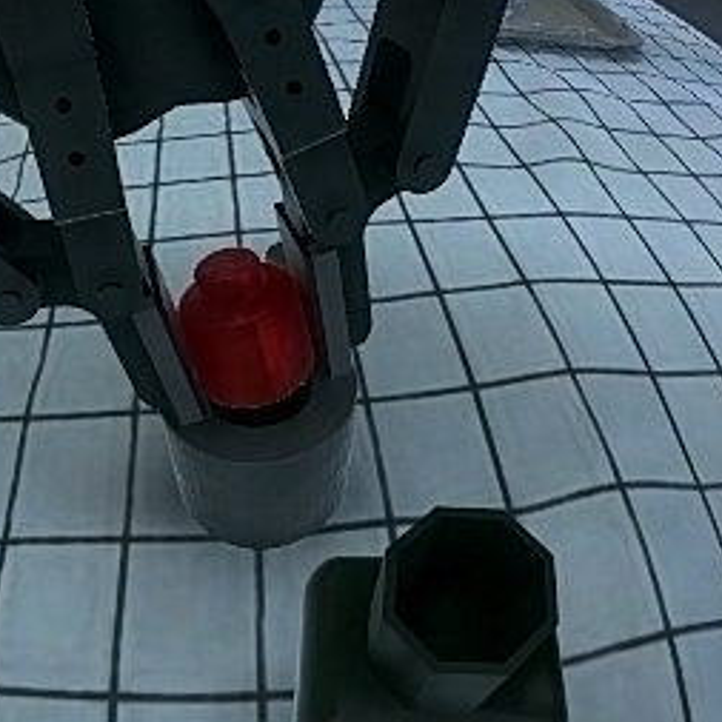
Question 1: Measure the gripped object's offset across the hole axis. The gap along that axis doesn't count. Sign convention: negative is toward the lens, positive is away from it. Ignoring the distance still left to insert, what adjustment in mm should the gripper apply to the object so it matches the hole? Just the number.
3

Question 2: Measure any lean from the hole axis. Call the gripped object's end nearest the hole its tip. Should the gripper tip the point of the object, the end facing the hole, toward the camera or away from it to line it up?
Away from it

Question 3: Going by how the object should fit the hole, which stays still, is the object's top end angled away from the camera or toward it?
The top end is angled 8 degrees away from the camera.

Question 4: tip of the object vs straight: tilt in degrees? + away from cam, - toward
-8°

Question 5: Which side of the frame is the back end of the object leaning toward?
Left

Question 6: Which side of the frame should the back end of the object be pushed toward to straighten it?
Right
